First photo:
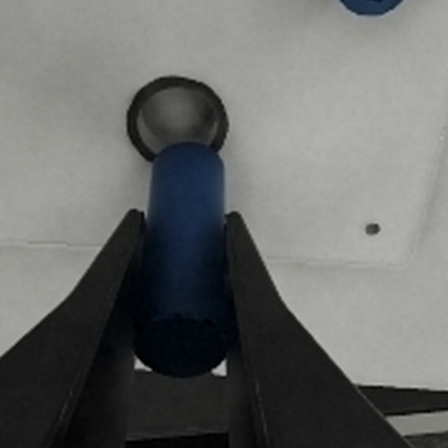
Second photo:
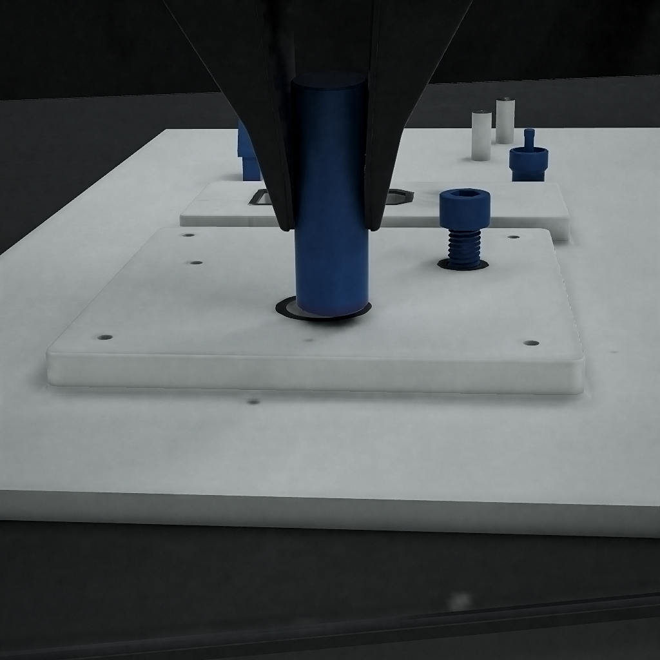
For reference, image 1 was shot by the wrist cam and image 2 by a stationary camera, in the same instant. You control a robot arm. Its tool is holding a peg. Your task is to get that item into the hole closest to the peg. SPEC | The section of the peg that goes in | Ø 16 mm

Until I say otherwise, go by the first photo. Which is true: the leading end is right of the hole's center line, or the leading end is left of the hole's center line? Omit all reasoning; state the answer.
right

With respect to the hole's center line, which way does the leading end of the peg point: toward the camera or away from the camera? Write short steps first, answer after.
If it were straight, the peg would be seen about 29° from end-on
It's seen about 35° from end-on
Its back end leans 35 - 29 = 6° away from the camera, so its leading end points toward the camera
=> toward

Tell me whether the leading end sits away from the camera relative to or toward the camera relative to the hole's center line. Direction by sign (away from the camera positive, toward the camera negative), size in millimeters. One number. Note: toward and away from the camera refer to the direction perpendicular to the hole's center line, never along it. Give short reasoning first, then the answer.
The first photo: leading end at x=188, y=171, hole at x=177, y=125
The second photo: leading end at x=332, y=302, hole at x=323, y=306
Let g be the gap along the axis, d the offset away from the first photo's camera, and s the offset to the right in the first photo
s ≈ 3.4 mm
In the first photo it looks 9.6 mm out along the axis: 0.43 g + 0.9 d - 0.02 s = 9.6
In the second photo it looks 0.8 mm out along the axis: 0.96 g - 0.29 d - 0.04 s = 0.8
Solving: g = 3.7 mm, d = 9.0 mm
=> +9.0
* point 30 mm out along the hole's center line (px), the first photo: x=168, y=196
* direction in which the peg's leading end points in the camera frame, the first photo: [0.07, -0.63, 0.77]
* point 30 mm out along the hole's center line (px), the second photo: x=320, y=176
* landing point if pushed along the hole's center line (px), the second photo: x=332, y=318
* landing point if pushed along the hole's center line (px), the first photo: x=189, y=163

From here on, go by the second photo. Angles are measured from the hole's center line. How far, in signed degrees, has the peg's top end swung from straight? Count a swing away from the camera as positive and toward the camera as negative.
-6°
